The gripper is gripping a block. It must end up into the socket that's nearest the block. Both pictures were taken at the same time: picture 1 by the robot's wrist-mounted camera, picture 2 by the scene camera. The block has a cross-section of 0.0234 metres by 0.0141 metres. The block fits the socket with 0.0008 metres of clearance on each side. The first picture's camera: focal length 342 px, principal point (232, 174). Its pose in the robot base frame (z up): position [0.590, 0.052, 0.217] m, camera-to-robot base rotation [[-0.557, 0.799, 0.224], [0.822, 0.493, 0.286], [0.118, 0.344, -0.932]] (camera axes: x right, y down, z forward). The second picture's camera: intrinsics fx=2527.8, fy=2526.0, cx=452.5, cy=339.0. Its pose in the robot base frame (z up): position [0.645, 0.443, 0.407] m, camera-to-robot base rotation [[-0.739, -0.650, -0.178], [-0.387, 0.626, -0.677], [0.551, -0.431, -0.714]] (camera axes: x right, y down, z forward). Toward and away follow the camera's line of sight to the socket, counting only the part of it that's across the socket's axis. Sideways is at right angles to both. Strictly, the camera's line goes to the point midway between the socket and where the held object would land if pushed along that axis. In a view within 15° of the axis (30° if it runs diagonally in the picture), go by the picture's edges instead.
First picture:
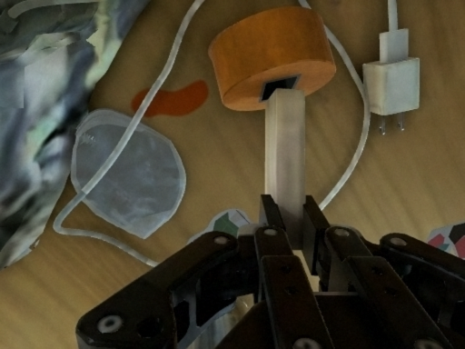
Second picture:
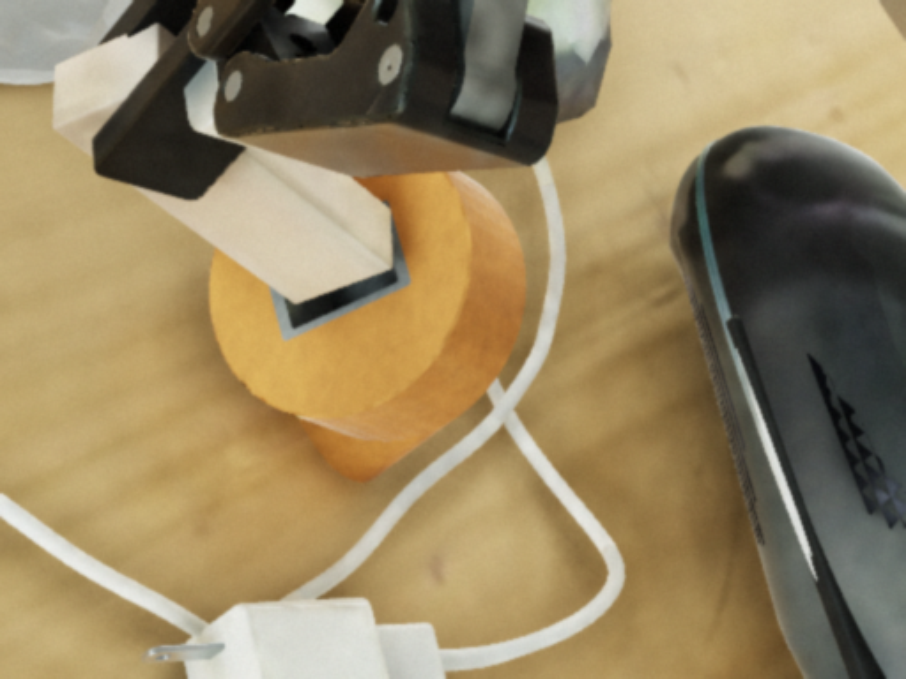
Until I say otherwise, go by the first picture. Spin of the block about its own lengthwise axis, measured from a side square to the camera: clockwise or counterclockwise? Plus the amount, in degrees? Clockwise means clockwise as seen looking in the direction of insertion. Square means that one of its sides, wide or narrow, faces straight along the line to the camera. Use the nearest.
16° clockwise
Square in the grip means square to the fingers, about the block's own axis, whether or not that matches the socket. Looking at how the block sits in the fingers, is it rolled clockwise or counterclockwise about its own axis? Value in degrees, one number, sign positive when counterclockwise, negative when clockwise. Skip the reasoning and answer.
-6
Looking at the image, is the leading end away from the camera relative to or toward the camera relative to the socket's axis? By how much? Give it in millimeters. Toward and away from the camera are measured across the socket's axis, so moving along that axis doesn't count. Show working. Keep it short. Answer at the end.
The first picture: leading end at (283, 96), socket at (278, 89)
The second picture: leading end at (343, 257), socket at (335, 270)
Let g be the gap along the axis, d the offset away from the first picture's camera, and s the offset to the right in the first picture
s ≈ 1.8 mm
In the first picture it looks 4.0 mm out along the axis: 0.95 g + 0.32 d = 4.0
In the second picture it looks -3.0 mm across the axis (down is positive): 0.86 d + 0.51 s = -3.0
Solving: g = 5.7 mm, d = -4.6 mm
=> 4.6 mm toward
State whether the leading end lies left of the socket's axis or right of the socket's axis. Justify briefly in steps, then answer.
Leading end at (283, 96), socket at (278, 89)
Gap along the axis ≈ 5.8 mm
Pushed straight in, it lands at (281, 85)
Its miss has a component of 3.6 px right
Scale that way ≈ 1.99 px/mm
Offset = 3.6 / 1.99 = 1.8 mm
=> Right
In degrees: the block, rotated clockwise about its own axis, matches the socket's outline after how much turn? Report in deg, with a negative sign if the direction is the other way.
-7
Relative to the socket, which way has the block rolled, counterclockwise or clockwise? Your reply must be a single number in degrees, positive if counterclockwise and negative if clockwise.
-7
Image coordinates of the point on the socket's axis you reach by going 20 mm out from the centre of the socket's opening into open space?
(287, 125)
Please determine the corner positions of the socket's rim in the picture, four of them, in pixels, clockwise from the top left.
(266, 83), (297, 76), (288, 94), (261, 100)
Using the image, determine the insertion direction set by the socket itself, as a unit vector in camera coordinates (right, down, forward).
[-0.23, -0.97, 0.12]
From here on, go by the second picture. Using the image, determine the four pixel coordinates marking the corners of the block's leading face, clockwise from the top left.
(294, 245), (391, 208), (394, 269), (295, 306)
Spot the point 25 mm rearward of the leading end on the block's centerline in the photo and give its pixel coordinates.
(269, 201)
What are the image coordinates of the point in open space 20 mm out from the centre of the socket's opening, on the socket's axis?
(285, 246)
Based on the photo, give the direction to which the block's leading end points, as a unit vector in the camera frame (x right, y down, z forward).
[0.53, 0.41, 0.75]
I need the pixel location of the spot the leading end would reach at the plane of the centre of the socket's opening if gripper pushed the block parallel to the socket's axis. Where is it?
(357, 264)
